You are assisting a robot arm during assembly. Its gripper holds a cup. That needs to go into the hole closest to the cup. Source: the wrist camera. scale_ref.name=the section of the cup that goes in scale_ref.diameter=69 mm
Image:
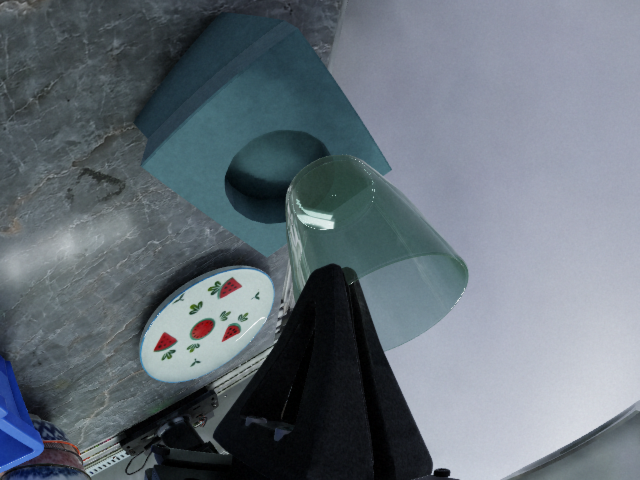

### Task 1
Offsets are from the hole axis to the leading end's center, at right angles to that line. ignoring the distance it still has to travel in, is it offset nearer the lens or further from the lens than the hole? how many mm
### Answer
further from the lens, 18 mm

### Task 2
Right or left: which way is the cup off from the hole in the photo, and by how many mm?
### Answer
Right, 25 mm

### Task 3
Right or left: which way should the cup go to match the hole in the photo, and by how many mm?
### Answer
Left, 25 mm
